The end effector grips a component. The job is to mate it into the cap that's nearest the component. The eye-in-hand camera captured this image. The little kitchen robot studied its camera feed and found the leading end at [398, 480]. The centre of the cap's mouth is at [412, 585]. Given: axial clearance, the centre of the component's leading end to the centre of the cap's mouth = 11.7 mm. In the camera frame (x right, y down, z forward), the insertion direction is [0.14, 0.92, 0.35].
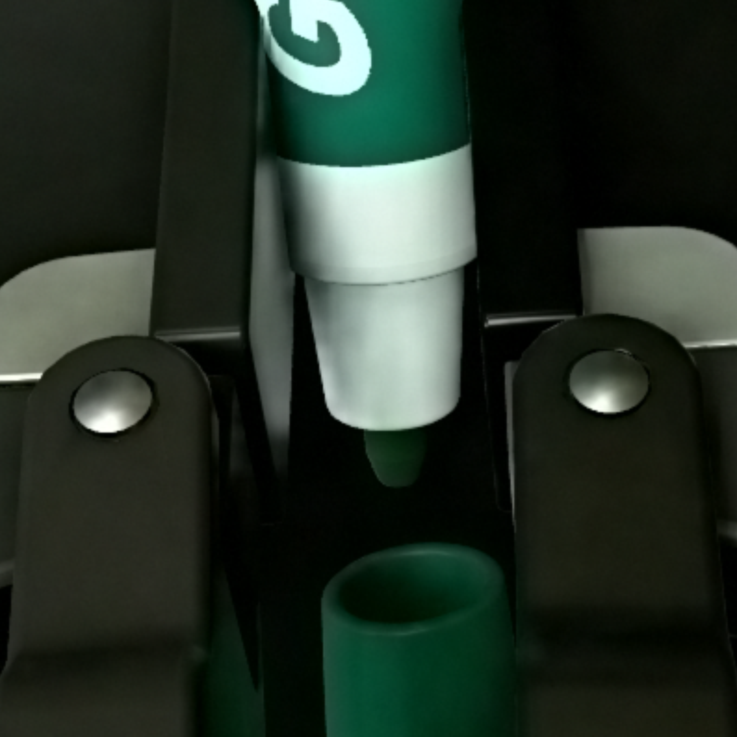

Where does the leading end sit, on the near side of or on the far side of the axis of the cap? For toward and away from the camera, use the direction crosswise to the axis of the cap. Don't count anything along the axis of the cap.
Near side
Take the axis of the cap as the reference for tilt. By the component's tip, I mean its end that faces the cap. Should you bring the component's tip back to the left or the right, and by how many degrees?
The right, 4°
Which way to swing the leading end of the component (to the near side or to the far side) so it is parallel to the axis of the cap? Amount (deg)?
Near side, 1°
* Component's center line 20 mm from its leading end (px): [382, 258]
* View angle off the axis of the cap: 61°
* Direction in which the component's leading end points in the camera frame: [0.07, 0.93, 0.37]
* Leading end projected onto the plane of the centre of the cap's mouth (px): [417, 602]
